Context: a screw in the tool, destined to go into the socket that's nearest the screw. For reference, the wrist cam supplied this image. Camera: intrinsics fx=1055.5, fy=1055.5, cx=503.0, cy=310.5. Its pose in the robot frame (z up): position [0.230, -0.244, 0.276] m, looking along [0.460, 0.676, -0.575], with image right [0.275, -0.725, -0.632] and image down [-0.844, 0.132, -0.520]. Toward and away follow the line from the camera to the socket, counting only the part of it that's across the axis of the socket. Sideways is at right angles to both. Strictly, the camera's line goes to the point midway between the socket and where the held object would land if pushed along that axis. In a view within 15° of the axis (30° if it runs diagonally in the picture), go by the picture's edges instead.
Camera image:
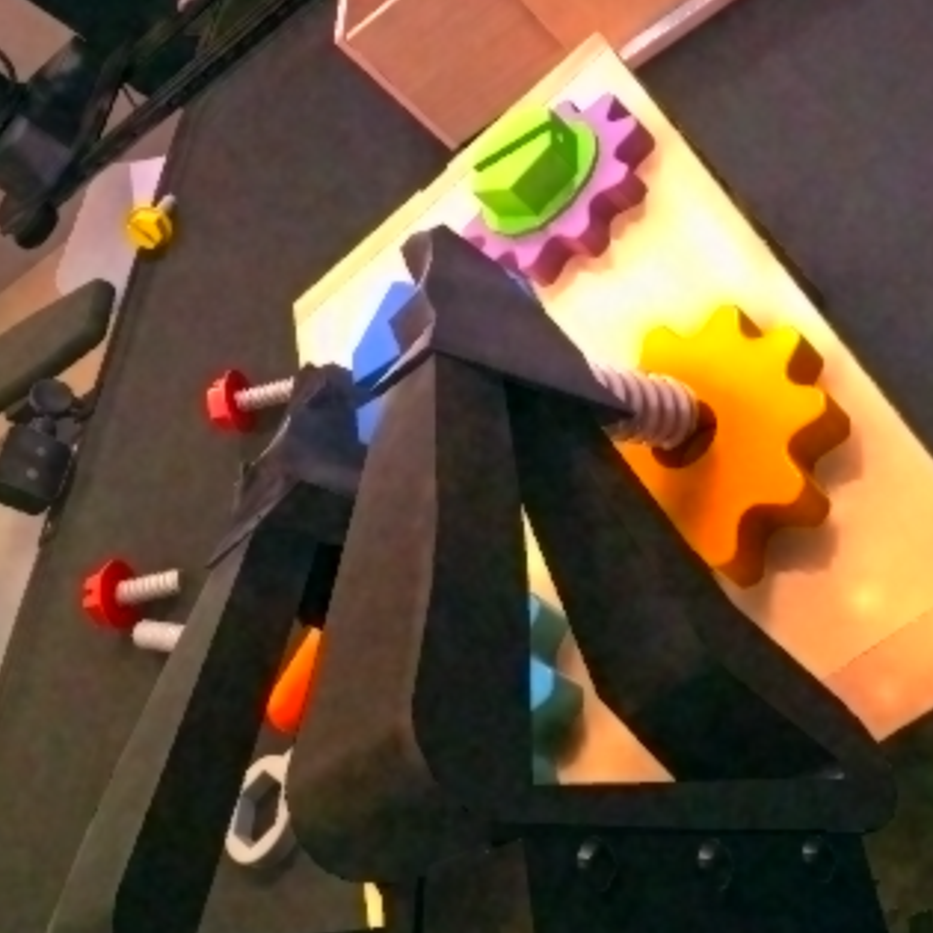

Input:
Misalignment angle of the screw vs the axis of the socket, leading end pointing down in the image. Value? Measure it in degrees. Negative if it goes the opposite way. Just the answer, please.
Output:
-20.0
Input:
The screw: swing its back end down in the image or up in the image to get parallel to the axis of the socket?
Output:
Up
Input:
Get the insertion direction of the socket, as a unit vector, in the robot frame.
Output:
[0.00, 0.00, -1.00]
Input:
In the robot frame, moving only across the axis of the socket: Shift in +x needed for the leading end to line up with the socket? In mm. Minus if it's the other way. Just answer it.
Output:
-2.4
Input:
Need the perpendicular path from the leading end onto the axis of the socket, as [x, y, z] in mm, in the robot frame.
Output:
[-2.4, 0.6, 0.0]
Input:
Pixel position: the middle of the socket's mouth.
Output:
(682, 433)
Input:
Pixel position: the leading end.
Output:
(676, 411)
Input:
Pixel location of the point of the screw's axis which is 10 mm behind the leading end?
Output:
(638, 404)
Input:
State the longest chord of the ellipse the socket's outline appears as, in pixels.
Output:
76 px
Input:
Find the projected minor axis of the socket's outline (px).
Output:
57 px
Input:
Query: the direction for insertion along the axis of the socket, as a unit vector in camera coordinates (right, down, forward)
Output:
[0.63, 0.52, 0.58]
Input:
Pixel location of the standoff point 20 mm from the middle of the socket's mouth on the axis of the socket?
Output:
(618, 378)
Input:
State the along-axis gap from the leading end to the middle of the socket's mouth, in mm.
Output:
3.9 mm
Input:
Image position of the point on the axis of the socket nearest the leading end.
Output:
(670, 423)
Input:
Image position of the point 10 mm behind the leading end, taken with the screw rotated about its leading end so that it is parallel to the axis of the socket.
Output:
(644, 383)
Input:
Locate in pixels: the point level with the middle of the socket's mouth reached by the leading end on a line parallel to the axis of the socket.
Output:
(688, 421)
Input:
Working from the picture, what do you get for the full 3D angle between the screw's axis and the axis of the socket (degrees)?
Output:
21.6°
